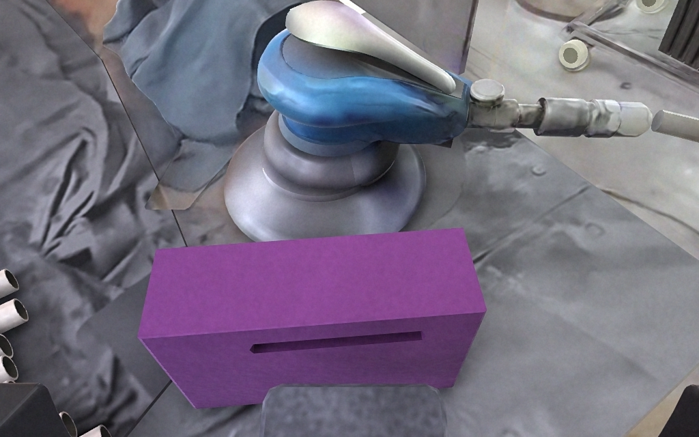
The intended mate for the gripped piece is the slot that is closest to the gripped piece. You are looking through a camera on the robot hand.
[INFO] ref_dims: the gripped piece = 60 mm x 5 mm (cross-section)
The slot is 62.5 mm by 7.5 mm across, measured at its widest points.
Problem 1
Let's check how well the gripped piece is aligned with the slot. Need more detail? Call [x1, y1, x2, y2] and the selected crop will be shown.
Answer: [270, 127, 580, 437]
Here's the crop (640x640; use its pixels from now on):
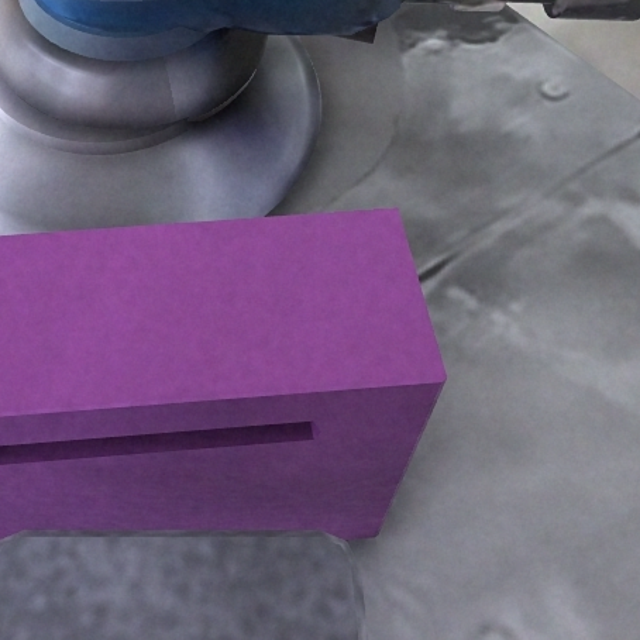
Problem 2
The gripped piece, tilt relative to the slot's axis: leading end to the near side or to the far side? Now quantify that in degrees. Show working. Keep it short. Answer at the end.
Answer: If it were straight, the gripped piece would be seen about 70° from end-on
It's seen about 73° from end-on
Its rear end leans 73 - 70 = 3° to the far side, so its leading end points to the near side
Final answer: Near side, 3°
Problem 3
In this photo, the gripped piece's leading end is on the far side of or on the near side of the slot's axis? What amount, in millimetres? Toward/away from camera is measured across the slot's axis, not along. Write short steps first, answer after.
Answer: Leading end at [172, 529], slot at [140, 444]
Gap along the axis ≈ 14.3 mm
Pushed straight in, it lands at [165, 447]
Its miss has a component of 5.1 px to the far side
Scale that way ≈ 2.51 px/mm
Offset = 5.1 / 2.51 = 2.0 mm
Final answer: Far side, 2.0 mm
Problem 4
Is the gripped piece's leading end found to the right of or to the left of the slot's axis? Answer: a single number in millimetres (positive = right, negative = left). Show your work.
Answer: Leading end at [172, 529], slot at [140, 444]
Gap along the axis ≈ 14.3 mm
Pushed straight in, it lands at [165, 447]
Its miss has a component of 24.2 px right
Scale that way ≈ 5.85 px/mm
Offset = 24.2 / 5.85 = 4.1 mm
Final answer: 4.1
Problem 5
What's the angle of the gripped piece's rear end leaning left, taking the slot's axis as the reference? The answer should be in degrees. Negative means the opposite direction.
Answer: 5
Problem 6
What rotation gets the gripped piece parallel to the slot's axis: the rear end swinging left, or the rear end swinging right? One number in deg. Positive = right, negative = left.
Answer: 5
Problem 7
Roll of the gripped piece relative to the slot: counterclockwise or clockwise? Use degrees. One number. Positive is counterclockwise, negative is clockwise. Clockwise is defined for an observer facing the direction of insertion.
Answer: 0
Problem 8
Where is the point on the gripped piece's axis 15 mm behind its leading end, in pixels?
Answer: [172, 628]
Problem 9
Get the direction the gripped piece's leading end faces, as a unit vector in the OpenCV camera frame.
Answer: [0.00, -0.81, 0.58]
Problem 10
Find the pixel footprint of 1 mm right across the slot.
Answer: 5.9
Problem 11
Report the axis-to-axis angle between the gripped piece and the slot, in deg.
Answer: 6°
